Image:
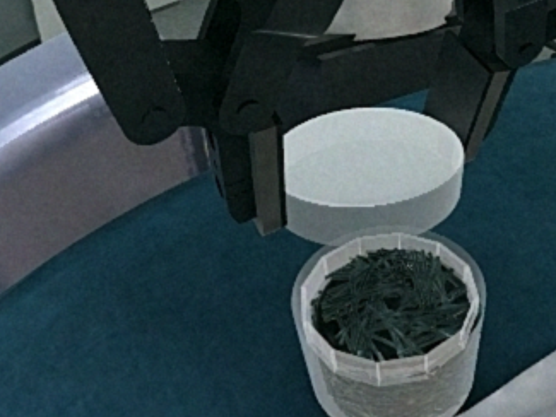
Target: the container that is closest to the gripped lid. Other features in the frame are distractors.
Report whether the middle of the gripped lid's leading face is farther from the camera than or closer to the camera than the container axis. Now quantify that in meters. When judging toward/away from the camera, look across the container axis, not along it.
Farther, 0.030 m

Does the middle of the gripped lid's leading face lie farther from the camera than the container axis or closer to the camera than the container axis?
Farther

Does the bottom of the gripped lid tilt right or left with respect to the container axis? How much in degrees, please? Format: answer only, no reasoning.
0 degrees

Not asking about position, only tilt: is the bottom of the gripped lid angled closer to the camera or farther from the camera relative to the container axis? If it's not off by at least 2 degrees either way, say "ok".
ok

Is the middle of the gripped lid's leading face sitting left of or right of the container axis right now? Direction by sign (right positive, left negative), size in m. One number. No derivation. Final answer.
-0.005

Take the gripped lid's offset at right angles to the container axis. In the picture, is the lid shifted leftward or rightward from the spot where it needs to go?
It's shifted leftward.
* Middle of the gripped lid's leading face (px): (365, 185)
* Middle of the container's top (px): (388, 291)
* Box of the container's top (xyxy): [300, 233, 477, 365]
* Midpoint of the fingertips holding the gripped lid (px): (359, 164)
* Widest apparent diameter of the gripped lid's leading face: 189 px
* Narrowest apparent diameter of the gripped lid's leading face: 106 px
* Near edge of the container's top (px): (395, 365)
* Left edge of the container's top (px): (299, 299)
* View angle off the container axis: 43 degrees
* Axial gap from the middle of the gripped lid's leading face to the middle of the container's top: 0.013 m
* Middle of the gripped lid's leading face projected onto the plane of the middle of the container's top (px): (367, 220)
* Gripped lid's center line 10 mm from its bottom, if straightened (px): (365, 156)
